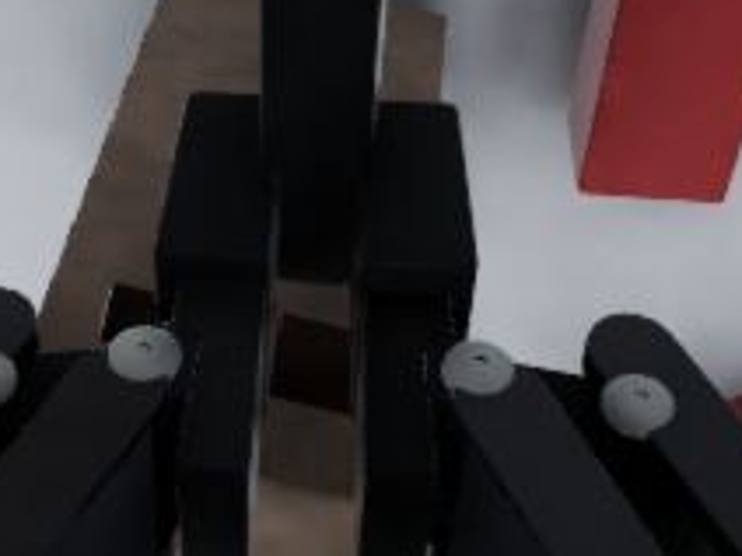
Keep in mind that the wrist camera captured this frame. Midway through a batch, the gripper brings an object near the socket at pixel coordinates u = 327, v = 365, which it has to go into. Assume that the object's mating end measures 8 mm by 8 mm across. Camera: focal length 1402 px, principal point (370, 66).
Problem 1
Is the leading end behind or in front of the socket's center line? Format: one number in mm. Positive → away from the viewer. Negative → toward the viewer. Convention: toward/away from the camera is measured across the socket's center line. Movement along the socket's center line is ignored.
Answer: -7
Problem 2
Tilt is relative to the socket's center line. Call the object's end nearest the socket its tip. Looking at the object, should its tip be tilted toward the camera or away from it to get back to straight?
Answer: toward
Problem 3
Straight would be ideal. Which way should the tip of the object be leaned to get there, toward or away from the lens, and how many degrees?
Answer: Toward the lens, 11°
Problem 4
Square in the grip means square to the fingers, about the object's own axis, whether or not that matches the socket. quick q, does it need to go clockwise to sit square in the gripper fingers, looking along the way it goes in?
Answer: no
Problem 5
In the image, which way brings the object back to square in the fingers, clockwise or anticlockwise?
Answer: anticlockwise
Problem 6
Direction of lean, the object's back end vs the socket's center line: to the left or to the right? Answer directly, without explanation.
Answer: left
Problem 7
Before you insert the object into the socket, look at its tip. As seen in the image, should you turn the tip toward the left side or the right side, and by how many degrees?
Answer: The left side, 10 degrees
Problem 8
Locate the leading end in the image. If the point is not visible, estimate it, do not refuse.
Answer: (315, 257)
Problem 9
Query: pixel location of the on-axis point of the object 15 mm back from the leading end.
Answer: (320, 138)
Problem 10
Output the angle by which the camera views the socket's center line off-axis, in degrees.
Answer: 42
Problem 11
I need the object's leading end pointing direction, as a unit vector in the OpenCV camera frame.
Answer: [-0.05, 0.69, 0.72]
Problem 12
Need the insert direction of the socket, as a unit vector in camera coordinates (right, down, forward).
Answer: [-0.26, 0.76, 0.59]
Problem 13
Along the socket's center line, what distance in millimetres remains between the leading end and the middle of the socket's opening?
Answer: 19 mm
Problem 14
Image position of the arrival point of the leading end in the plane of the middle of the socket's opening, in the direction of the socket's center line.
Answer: (265, 401)
